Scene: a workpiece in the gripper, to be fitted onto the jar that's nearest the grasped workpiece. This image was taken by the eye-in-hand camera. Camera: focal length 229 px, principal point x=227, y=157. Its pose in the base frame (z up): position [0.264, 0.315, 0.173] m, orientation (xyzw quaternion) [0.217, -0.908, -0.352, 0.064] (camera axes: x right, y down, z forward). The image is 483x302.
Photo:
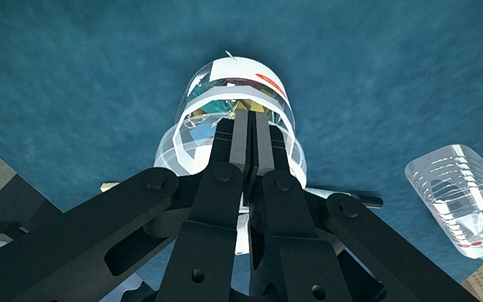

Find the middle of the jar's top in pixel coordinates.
x=232, y=150

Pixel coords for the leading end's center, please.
x=230, y=162

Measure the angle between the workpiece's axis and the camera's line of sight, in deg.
57°

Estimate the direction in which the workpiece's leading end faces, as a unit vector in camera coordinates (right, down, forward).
[0.08, -0.83, 0.56]

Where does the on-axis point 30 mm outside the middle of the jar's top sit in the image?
x=232, y=179

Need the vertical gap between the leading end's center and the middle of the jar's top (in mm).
14.5 mm

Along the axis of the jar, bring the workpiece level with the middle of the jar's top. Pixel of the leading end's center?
x=231, y=149

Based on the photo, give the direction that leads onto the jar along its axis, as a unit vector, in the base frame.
[0.00, 0.00, -1.00]

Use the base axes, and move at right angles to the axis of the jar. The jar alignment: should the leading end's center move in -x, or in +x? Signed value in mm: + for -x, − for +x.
+1.7

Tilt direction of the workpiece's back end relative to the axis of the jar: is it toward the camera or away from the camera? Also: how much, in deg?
Away, 14°

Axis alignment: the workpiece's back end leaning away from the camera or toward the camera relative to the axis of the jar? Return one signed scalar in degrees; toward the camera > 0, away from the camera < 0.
-14

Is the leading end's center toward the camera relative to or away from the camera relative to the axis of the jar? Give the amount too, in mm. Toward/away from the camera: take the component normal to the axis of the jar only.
Toward, 0.9 mm

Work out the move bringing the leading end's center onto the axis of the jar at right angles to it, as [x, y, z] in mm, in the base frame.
[-1.7, 0.1, 0.0]
